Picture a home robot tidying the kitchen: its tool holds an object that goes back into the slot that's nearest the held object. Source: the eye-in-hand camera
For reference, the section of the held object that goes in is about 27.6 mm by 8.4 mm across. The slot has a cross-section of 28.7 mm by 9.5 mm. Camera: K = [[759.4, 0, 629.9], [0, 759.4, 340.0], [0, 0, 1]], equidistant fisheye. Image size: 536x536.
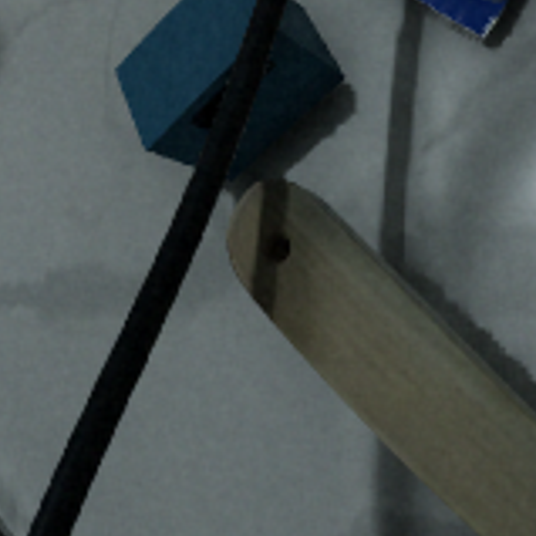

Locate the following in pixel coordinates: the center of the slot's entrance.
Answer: [232, 93]

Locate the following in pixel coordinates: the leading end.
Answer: [248, 203]

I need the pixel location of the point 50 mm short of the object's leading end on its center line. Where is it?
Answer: [363, 333]

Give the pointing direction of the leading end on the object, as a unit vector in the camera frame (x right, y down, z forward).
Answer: [-0.73, -0.64, 0.24]

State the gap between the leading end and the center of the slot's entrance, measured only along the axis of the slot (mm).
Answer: 39.6 mm

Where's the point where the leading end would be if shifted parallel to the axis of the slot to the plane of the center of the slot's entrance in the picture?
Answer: [196, 93]

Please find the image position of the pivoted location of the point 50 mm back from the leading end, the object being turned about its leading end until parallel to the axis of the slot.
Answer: [339, 372]

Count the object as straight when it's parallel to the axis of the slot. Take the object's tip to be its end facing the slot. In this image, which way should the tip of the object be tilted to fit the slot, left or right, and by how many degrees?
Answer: Right, 10 degrees

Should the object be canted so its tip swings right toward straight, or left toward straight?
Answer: Right

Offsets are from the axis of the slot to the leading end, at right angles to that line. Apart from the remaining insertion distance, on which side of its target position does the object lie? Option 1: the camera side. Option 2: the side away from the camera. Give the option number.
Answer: 1

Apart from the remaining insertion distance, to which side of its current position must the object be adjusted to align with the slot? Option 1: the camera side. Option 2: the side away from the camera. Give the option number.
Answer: 2

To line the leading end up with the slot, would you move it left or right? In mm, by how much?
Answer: right, 9.1 mm

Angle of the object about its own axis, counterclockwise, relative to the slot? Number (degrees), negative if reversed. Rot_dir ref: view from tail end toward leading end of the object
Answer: 0

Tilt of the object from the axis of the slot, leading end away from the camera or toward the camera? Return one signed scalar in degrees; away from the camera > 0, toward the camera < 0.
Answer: 11

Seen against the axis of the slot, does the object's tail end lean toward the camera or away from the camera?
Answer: toward

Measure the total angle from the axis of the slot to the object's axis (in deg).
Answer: 15°
